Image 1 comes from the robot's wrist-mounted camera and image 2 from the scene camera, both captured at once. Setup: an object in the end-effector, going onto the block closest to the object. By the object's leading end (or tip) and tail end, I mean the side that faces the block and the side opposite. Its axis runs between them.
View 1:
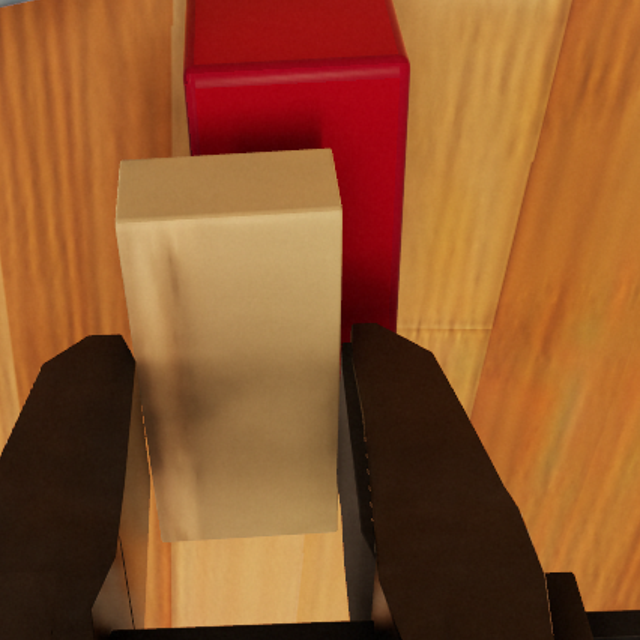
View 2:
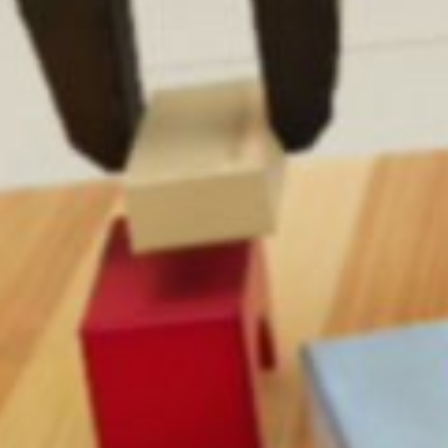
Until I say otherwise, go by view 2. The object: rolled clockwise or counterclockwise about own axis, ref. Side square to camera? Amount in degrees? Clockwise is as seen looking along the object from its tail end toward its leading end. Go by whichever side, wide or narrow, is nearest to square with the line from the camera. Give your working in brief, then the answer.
Across its leading end, its midline runs from (147, 200) to (284, 183)
Square to the camera, that would run from (147, 203) to (284, 181)
So it's rolled about 7° clockwise
So: Clockwise, 7 degrees
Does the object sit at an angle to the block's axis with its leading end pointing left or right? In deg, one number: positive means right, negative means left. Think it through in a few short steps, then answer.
Leading end at (215, 192)
10 mm back along its center line: (207, 140)
If it were straight, that would be at (208, 140)
The difference has a component of 0.9 px left
At about 5.49 px/mm, that's 0.9 / 5.49 = 0.2 mm
Its tail end leans asin(0.2 / 10) = 1° that way, so its leading end points right
So: +1
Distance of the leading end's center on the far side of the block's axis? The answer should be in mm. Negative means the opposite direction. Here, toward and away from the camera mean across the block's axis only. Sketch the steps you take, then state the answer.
View 2: leading end at (215, 192), block at (171, 259)
View 1: leading end at (237, 331), block at (300, 255)
Let g be the gap along the axis, d the offset away from view 2's camera, and s the offset to the right in view 2
s ≈ 9.8 mm
In view 2 it looks 11.0 mm out along the axis: 0.95 g + 0.33 d = 11.0
In view 1 it looks 9.5 mm out along the axis: 0.64 g + 0.77 d + 0.05 s = 9.5
Solving: g = 10.6 mm, d = 2.9 mm
So: +2.9
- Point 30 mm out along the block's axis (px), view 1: (316, 413)
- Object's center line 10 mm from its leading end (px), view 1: (240, 384)
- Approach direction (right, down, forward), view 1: [-0.02, -0.63, 0.78]
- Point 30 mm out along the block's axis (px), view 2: (148, 103)
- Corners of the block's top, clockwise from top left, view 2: (109, 215), (259, 198), (242, 310), (75, 327)
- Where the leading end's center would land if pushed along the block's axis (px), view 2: (223, 246)
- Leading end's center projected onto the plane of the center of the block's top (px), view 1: (236, 280)
